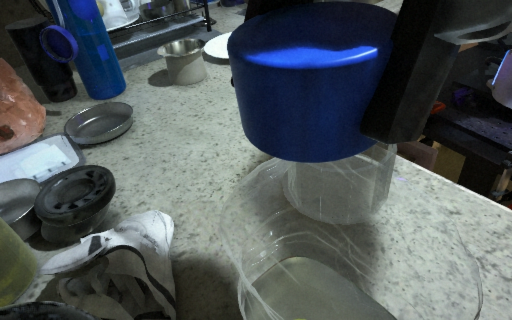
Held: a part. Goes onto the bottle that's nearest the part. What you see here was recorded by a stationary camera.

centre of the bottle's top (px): x=340, y=137
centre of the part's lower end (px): x=314, y=117
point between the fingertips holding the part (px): x=311, y=115
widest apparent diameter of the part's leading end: 148 px
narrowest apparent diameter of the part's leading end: 82 px
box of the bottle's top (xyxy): [287, 110, 396, 172]
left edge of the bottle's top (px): x=286, y=136
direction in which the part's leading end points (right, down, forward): [0.14, 0.76, 0.64]
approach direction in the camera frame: [0.10, 0.78, 0.62]
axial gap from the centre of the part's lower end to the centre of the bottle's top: 14.6 mm
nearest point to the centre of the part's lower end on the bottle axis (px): x=342, y=99
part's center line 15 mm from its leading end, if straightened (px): x=314, y=69
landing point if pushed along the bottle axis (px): x=313, y=157

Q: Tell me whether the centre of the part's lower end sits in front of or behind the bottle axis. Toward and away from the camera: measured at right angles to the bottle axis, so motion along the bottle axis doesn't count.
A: in front

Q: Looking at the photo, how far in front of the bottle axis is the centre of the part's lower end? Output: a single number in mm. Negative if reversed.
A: 11.0

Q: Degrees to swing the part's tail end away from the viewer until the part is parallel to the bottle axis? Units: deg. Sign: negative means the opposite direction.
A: 2

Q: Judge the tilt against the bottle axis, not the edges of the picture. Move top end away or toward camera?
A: away

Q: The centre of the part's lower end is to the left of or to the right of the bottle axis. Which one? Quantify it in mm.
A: 8.2 mm left

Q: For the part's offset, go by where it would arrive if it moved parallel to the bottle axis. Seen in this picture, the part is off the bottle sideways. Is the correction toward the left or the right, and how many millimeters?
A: Toward the right, 8.2 mm

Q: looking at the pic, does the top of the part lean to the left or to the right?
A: left

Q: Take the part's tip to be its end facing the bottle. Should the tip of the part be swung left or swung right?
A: It should be swung left.
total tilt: 3°
